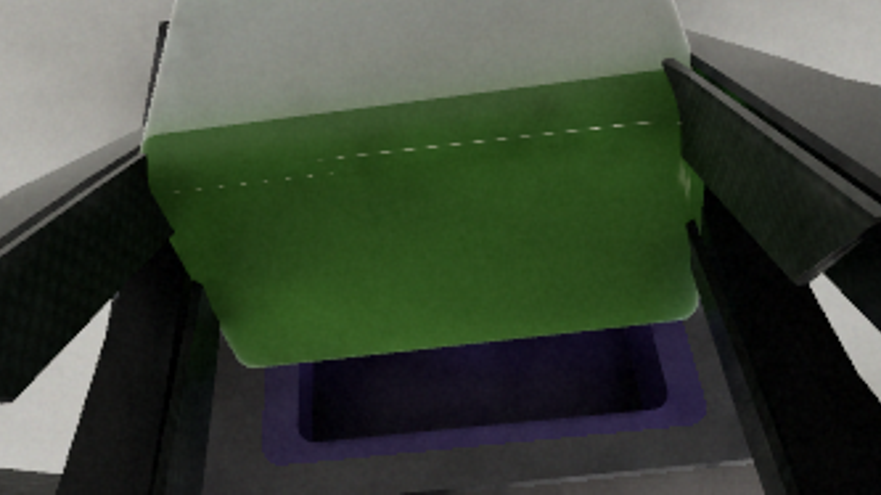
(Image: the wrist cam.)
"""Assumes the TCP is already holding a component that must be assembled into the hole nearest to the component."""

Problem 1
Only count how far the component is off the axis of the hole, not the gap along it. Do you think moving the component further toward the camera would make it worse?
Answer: Yes
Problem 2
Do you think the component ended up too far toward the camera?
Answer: Yes
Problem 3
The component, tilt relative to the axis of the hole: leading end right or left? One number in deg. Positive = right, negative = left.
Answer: 7
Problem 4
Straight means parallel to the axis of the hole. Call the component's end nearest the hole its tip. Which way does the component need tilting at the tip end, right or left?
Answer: Left
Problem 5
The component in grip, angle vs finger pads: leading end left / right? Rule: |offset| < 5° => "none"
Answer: none
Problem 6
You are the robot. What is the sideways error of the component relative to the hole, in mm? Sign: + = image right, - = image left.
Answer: -2.0 mm
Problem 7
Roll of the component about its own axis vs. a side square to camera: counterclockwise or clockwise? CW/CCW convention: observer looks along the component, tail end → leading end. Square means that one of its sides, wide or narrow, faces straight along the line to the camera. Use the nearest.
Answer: clockwise
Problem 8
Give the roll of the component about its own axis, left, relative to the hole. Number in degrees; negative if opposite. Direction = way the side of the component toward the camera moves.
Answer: 2
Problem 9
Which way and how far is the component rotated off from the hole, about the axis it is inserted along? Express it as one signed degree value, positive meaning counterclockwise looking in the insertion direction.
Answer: -2°
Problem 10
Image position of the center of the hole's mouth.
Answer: (475, 331)
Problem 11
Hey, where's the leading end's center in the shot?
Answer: (459, 246)
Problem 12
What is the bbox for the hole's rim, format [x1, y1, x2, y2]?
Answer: [297, 234, 672, 444]
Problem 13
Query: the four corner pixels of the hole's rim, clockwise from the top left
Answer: (300, 263), (627, 234), (672, 407), (297, 444)
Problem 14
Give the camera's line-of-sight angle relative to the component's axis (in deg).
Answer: 32
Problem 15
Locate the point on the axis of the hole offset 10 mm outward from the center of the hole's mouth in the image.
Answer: (475, 298)
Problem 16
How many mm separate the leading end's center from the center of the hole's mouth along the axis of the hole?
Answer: 36.9 mm
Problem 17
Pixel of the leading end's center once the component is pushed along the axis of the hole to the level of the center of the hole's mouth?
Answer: (461, 382)
